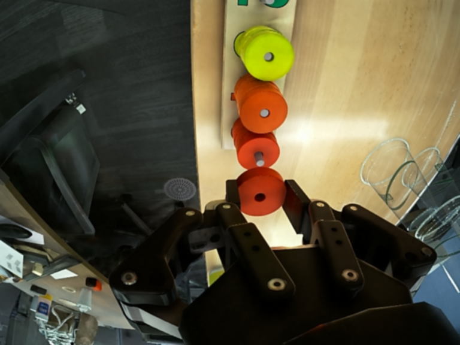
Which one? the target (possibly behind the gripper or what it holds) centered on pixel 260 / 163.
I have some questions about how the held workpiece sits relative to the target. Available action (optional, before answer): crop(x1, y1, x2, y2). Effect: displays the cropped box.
crop(210, 130, 310, 230)
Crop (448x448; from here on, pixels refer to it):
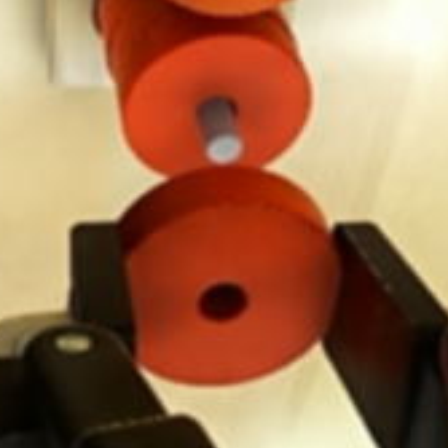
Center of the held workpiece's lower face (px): (217, 261)
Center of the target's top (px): (224, 149)
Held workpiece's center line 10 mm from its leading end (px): (227, 301)
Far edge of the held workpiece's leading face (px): (240, 341)
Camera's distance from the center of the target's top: 19.1 cm
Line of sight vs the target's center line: 43 deg
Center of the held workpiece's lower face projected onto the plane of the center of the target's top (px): (186, 138)
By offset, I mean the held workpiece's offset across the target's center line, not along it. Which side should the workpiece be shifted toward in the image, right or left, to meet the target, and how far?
Right, 6.2 mm
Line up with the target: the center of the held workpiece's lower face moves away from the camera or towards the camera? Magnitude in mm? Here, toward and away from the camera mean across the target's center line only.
5.1 mm away
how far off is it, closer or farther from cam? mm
closer, 5.1 mm
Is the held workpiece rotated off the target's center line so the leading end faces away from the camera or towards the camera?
Away
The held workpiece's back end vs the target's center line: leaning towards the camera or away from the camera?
Towards
